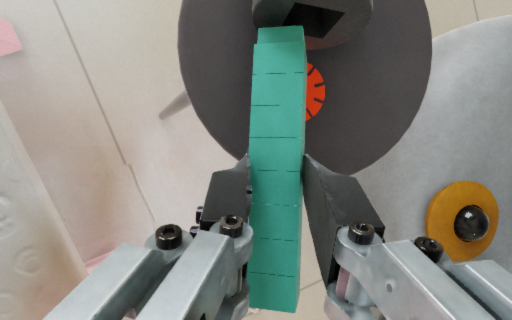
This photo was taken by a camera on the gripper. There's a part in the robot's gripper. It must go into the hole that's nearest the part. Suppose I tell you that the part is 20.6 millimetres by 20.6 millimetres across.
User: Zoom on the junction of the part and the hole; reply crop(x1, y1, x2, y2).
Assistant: crop(150, 0, 390, 240)
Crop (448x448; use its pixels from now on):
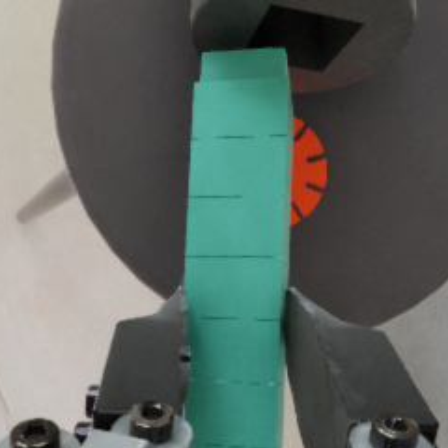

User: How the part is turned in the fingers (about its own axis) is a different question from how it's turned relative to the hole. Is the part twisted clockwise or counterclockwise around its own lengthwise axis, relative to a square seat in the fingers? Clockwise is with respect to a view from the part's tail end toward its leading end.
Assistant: counterclockwise

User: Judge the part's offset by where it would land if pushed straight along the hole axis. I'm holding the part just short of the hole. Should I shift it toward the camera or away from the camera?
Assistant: I should shift it toward the camera.

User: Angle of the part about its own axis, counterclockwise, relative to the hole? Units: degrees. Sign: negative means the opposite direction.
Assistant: 25

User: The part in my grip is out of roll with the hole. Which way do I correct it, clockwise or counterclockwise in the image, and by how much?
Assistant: Clockwise, by 25°.

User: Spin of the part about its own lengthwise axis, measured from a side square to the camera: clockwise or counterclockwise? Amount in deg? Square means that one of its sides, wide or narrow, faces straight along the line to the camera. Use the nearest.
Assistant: 9° counterclockwise

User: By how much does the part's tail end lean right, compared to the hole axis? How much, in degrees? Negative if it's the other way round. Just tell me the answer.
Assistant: 0

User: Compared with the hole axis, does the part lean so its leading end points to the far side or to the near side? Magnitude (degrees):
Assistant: 2° to the near side

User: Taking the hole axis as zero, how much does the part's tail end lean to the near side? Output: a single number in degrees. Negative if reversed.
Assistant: -2
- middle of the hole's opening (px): (298, 41)
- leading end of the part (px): (248, 69)
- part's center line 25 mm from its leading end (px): (243, 173)
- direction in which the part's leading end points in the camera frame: [0.05, -0.99, 0.10]
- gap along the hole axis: 4.9 mm
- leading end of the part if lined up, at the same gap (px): (298, 61)
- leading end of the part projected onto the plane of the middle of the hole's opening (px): (249, 50)
